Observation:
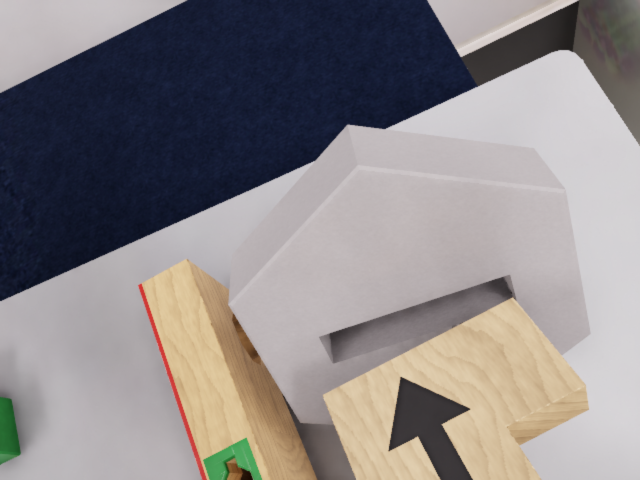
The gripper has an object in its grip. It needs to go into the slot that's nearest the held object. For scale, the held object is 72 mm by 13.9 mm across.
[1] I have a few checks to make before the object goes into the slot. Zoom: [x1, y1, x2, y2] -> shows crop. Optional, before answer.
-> [230, 100, 610, 480]
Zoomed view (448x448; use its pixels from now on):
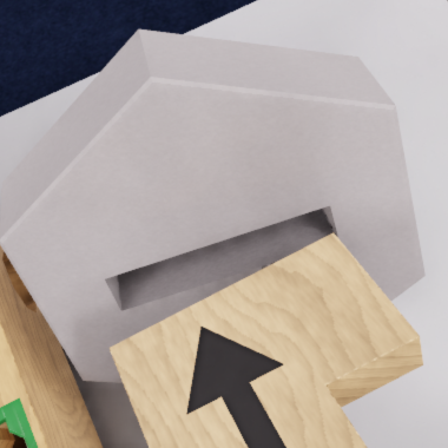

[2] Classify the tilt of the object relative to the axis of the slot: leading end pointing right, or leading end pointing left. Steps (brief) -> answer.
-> Leading end at x=226, y=303
30 mm back along its center line: x=275, y=385
If it were straight, that would be at x=250, y=386
The difference has a component of 24.9 px right
At about 3.89 px/mm, that's 24.9 / 3.89 = 6.4 mm
Its tail end leans asin(6.4 / 30) = 12° that way, so its leading end points left
So: left

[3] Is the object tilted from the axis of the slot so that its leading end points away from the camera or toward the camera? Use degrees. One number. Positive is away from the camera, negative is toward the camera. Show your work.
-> If it were straight, the object would be seen about 47° from end-on
It's seen about 53° from end-on
Its tail end leans 53 - 47 = 6° away from the camera, so its leading end points toward the camera
So: -6

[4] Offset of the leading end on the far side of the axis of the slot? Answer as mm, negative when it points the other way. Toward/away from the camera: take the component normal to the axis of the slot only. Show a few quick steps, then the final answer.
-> Leading end at x=226, y=303, slot at x=221, y=260
Gap along the axis ≈ 22.6 mm
Pushed straight in, it lands at x=212, y=251
Its miss has a component of 10.6 px toward the camera
Scale that way ≈ 2.34 px/mm
Offset = 10.6 / 2.34 = 4.5 mm
So: -4.5

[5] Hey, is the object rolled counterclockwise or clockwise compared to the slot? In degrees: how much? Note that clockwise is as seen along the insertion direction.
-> counterclockwise, 1°

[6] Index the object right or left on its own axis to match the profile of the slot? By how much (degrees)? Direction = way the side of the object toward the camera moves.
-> right, 1°

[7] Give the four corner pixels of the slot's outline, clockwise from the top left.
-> x=104, y=279, x=330, y=205, x=339, y=241, x=121, y=311

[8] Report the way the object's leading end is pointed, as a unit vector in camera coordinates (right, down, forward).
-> [-0.30, -0.57, 0.76]

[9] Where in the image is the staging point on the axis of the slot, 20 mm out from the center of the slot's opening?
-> x=234, y=305
